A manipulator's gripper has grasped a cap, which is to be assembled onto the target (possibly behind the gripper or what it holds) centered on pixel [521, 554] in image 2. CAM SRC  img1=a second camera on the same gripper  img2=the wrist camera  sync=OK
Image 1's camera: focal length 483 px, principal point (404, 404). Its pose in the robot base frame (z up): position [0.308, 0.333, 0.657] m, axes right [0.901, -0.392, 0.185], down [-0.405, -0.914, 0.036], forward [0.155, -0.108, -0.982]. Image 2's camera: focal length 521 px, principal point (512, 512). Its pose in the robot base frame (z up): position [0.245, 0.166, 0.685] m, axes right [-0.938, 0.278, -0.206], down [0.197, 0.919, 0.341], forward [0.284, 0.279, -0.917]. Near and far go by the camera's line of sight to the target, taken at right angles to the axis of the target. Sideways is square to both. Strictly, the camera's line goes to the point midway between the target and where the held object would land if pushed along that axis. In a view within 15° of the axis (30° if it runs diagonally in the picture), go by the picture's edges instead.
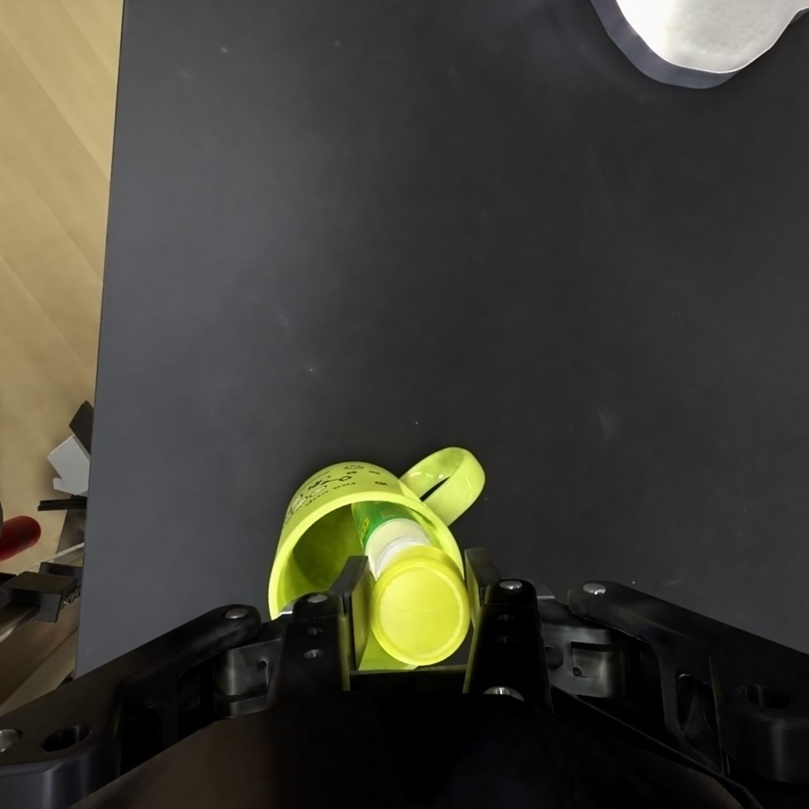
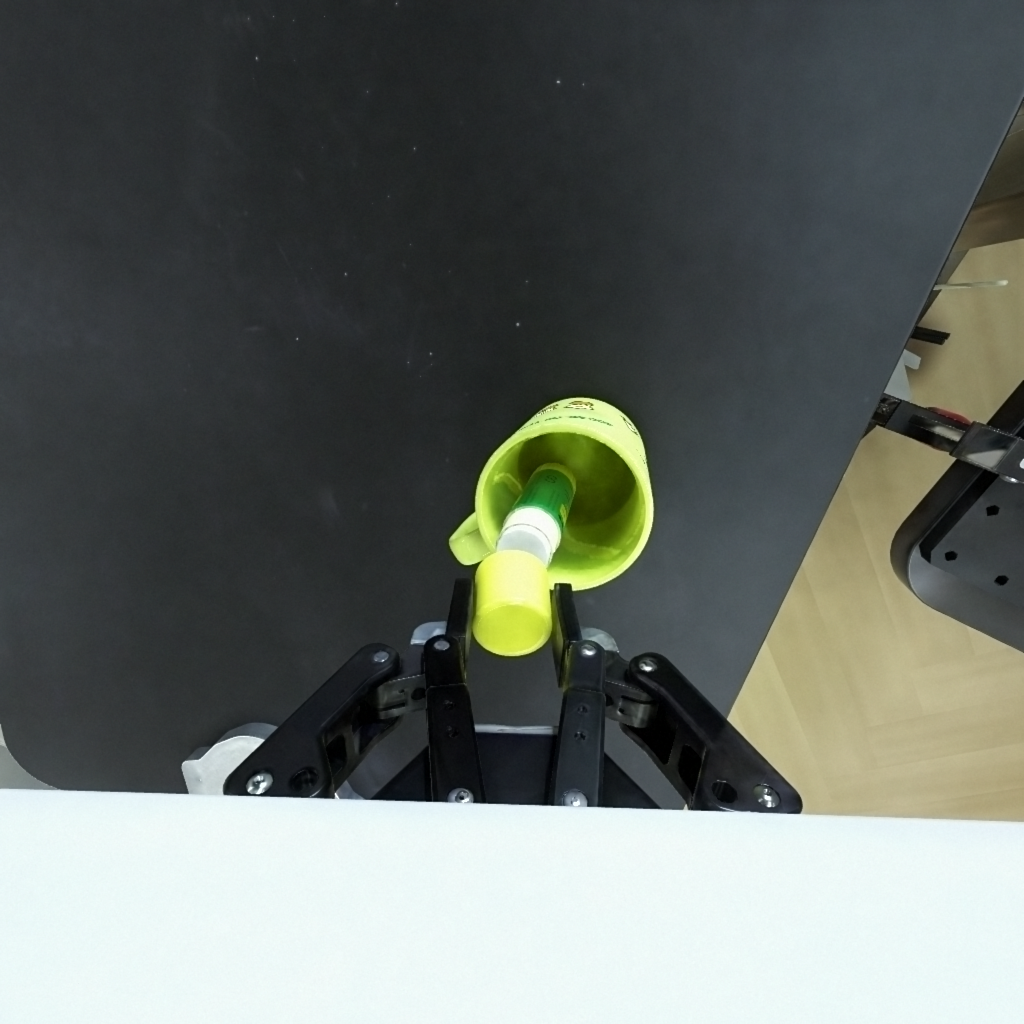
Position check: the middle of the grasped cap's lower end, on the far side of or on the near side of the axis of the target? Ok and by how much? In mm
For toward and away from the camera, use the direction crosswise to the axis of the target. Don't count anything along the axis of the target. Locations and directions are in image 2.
1.8 mm to the far side
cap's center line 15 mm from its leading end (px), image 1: (420, 599)
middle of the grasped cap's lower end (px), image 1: (421, 589)
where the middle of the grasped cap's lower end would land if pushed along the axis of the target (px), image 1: (410, 568)
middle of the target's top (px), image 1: (409, 573)
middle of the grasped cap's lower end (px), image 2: (511, 578)
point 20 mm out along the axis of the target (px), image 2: (512, 574)
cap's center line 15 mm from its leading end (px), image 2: (511, 603)
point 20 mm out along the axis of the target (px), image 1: (420, 594)
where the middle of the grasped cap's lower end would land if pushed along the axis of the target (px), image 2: (520, 558)
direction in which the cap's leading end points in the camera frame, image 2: [-0.01, -0.55, 0.84]
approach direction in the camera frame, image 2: [0.21, -0.34, 0.92]
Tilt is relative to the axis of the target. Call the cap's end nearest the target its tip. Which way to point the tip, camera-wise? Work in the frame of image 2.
Away from the camera.
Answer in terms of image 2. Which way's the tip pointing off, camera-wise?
Toward the camera.
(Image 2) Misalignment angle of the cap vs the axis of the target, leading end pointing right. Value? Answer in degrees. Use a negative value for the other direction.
-16
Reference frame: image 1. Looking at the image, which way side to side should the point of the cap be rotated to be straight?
Left
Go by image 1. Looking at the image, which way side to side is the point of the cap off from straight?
Right
